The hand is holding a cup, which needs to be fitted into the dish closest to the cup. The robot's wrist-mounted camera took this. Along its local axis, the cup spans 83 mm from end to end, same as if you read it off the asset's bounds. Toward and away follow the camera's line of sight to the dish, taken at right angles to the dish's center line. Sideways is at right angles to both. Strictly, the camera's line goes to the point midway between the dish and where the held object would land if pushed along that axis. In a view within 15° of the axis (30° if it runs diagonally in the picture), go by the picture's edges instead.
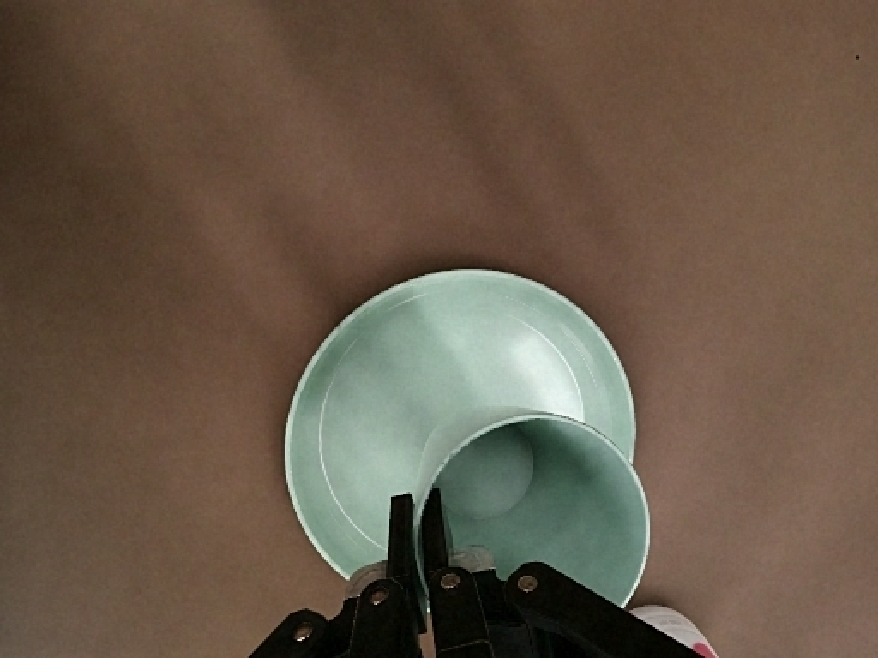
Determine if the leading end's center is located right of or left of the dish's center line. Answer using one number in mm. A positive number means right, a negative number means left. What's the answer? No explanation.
1.1
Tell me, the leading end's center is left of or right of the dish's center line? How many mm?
Right, 1.1 mm
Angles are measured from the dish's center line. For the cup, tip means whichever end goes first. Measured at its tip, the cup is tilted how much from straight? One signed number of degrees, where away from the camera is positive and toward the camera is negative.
+7°
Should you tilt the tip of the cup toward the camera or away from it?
toward
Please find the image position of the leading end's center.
(480, 463)
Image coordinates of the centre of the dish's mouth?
(469, 449)
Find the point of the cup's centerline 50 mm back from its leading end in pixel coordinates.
(507, 499)
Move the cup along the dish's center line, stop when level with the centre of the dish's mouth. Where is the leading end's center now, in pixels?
(470, 447)
